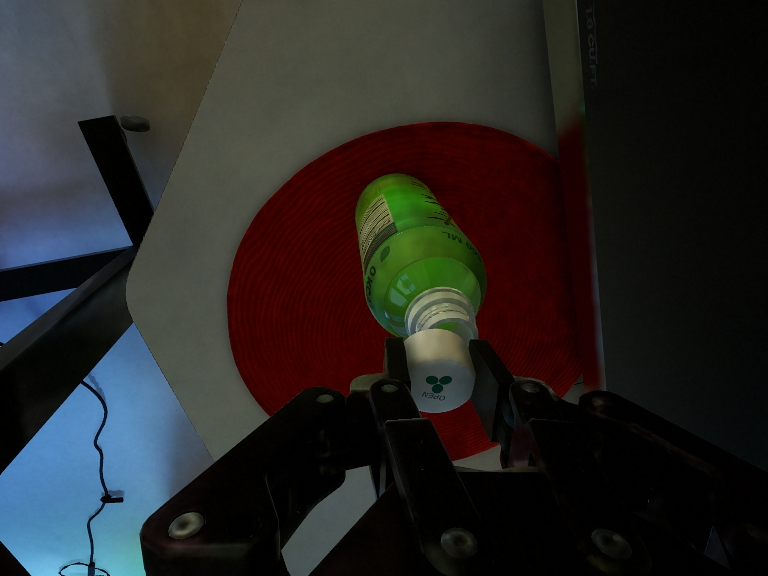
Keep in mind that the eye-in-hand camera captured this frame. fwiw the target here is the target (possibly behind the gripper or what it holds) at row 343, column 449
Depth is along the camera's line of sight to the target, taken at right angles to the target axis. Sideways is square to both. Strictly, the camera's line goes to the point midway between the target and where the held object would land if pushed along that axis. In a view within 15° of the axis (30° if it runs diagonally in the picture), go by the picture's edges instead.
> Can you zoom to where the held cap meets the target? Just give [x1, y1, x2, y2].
[340, 250, 520, 430]
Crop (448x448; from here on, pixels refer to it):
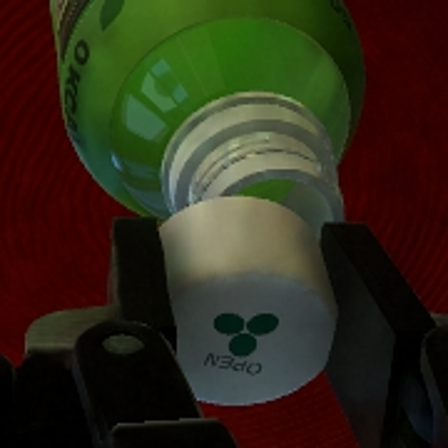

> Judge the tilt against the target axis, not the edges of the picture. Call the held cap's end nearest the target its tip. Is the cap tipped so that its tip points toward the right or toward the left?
Its tip points toward the right.

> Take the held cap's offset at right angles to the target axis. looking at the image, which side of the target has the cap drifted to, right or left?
left

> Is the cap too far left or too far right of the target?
left

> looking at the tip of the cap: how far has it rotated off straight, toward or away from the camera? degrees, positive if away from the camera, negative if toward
-4.7°

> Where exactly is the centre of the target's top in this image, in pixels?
(273, 232)

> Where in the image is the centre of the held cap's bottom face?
(229, 264)

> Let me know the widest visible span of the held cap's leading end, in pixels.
182 px

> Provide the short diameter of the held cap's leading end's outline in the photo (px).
137 px

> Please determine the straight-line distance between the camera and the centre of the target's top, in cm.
18.4 cm

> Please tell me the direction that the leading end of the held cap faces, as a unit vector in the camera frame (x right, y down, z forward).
[-0.03, -0.53, 0.85]

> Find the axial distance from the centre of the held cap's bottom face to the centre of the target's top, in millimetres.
5.5 mm

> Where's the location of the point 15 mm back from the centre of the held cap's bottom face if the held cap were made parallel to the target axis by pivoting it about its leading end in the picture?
(248, 321)

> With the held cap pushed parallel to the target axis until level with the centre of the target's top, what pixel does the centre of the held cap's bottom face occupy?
(223, 246)
